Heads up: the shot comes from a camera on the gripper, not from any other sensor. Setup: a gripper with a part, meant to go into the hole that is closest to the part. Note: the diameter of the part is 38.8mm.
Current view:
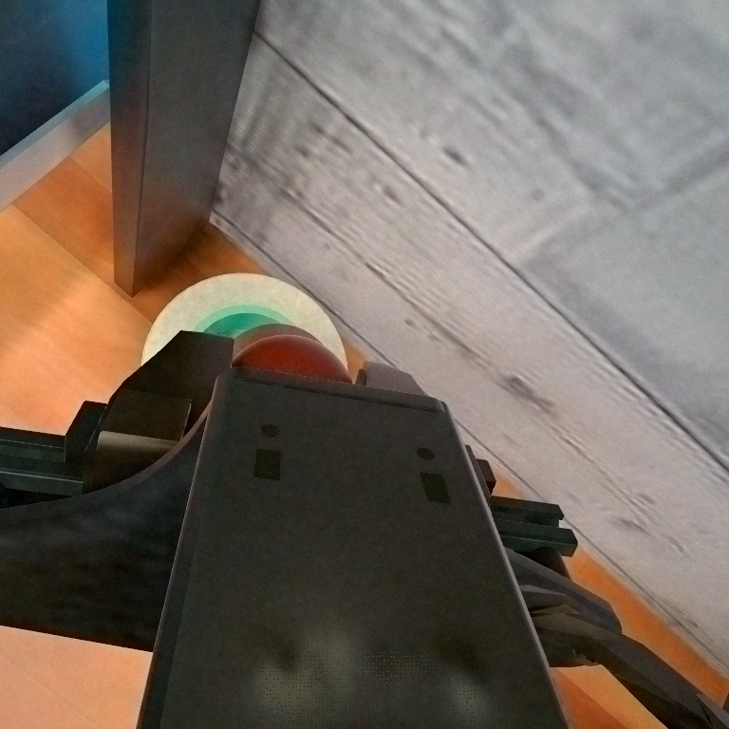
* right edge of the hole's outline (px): (308, 374)
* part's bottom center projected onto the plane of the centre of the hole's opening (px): (263, 397)
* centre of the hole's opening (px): (250, 370)
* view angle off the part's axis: 5°
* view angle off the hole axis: 14°
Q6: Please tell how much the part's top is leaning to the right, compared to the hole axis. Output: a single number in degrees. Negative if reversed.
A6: -8
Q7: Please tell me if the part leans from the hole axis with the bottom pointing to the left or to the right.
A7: right
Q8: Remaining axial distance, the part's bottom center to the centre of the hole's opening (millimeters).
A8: Unclear from nearly end-on: roughly 18 to 41 mm. A side view would help.
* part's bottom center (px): (276, 386)
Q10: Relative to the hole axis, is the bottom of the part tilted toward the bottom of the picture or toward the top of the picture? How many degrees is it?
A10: 14° up
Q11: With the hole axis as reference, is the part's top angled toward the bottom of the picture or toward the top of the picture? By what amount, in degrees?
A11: 14° down
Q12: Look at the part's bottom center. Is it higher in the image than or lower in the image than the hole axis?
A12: lower
